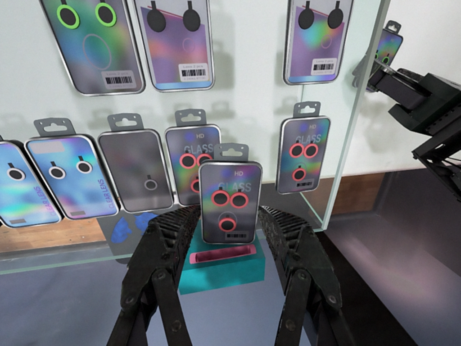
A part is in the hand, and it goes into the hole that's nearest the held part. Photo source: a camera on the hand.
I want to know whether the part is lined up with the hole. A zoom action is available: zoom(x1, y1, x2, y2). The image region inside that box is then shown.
zoom(120, 110, 300, 290)
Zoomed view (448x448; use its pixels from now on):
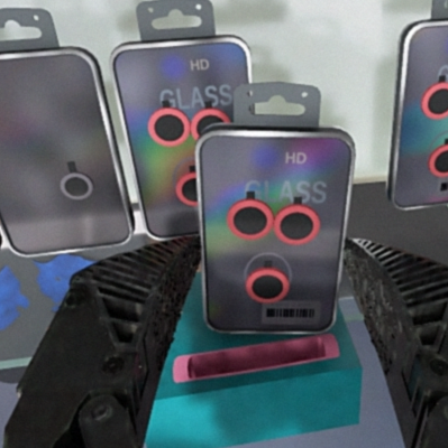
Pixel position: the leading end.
(269, 327)
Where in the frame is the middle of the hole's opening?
(257, 357)
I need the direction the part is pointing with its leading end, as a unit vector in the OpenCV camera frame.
[-0.03, 0.90, 0.43]
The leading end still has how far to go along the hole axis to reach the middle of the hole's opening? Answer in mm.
5.4 mm
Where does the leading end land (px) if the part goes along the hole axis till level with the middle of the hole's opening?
(270, 336)
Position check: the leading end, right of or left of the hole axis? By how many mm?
Right, 6.2 mm
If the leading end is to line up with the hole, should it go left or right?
Left
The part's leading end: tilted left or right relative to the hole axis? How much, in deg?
Left, 5°
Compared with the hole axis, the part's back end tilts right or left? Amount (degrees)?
Right, 5°
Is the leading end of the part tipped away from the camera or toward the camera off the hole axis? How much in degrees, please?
Toward, 1°
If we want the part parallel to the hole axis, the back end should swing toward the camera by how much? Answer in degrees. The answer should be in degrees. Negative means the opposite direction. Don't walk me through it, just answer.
1
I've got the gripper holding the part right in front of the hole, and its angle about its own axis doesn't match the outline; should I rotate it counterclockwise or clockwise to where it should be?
Rotate it 7° counterclockwise.
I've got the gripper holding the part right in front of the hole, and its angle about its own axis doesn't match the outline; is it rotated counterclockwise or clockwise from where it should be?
It's rotated 7° clockwise from where it should be.
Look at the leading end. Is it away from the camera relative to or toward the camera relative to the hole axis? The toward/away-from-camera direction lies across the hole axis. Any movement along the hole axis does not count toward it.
Away
